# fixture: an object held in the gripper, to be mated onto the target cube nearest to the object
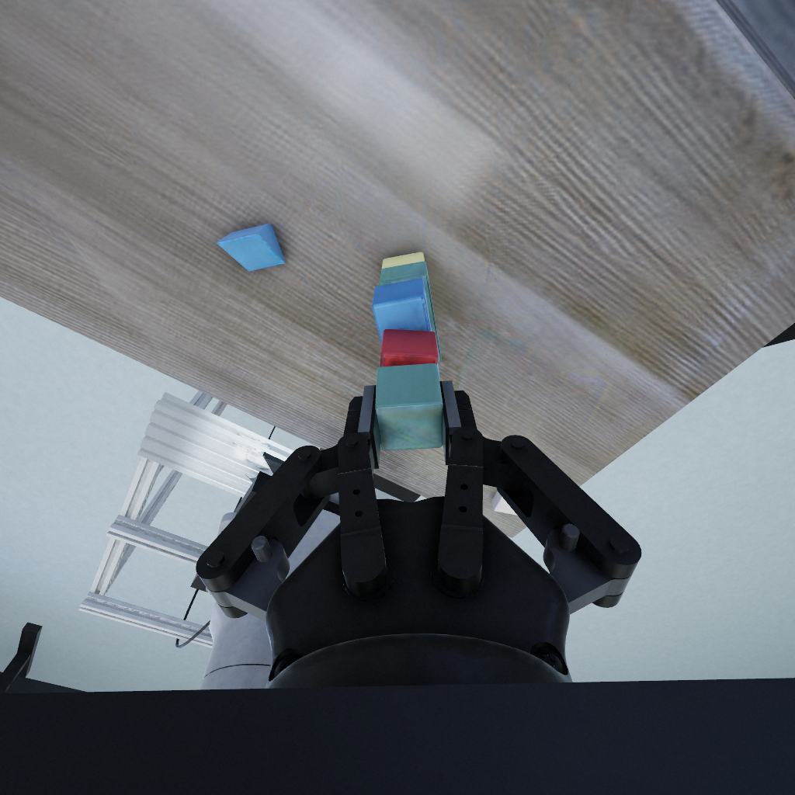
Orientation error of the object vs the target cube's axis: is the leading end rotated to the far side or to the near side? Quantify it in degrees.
near side, 9°
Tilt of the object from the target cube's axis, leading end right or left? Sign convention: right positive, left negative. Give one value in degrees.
-1
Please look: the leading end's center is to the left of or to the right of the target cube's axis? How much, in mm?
right, 0.3 mm
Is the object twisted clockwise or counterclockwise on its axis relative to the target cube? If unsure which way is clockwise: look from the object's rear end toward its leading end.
counterclockwise
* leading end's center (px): (408,387)
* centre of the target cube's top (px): (407,379)
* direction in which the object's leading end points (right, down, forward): [0.00, -0.68, 0.73]
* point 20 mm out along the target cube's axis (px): (407,400)
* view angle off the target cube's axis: 32°
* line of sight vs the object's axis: 42°
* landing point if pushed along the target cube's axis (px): (408,379)
